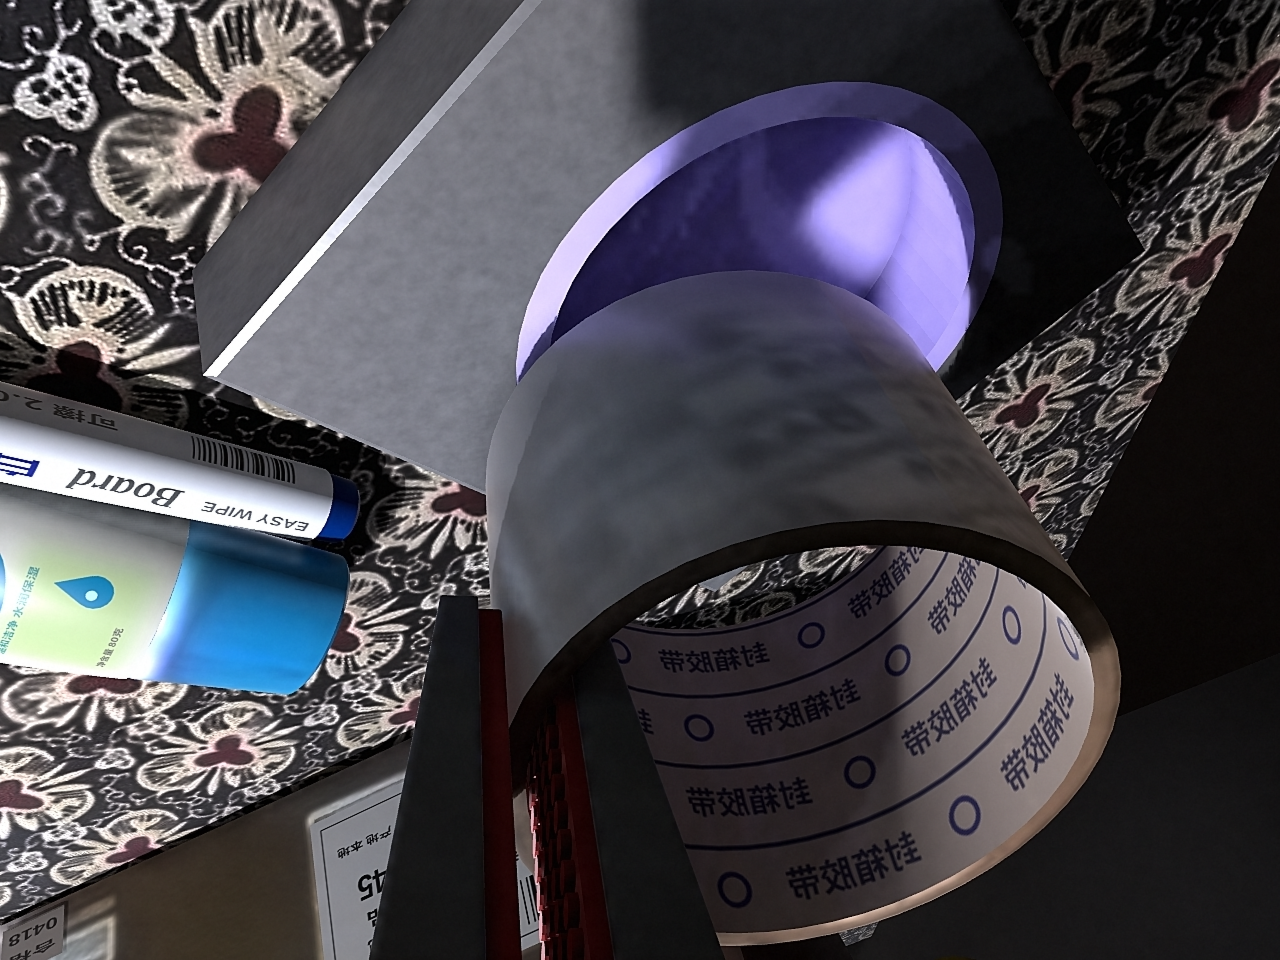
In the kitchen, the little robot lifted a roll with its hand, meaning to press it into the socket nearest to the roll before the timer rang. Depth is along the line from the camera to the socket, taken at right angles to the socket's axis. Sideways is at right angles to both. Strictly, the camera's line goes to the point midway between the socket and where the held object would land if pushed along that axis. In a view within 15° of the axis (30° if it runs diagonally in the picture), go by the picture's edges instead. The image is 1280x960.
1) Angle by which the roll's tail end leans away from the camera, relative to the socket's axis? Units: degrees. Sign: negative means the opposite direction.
-16

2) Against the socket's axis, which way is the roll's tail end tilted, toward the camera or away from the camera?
toward

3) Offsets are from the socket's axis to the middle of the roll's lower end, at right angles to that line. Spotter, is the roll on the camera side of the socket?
No

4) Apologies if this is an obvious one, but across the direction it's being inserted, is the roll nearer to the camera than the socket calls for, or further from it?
further

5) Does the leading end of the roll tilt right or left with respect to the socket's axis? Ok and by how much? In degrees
right, 5°

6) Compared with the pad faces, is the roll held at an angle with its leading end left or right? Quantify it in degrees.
0°

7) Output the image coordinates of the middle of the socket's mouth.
(767, 329)

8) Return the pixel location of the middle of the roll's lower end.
(718, 478)

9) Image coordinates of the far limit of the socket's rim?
(825, 445)

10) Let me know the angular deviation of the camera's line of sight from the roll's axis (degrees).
39°

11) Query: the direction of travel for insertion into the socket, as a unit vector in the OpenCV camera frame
[-0.33, -0.72, 0.61]

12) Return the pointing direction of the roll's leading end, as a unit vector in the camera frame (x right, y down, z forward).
[-0.13, -0.60, 0.79]

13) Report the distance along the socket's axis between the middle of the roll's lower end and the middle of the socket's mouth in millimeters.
18.5 mm

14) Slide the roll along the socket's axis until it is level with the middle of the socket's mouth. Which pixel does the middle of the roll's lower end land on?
(680, 406)

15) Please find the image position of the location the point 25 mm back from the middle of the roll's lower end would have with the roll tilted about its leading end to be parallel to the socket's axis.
(778, 592)
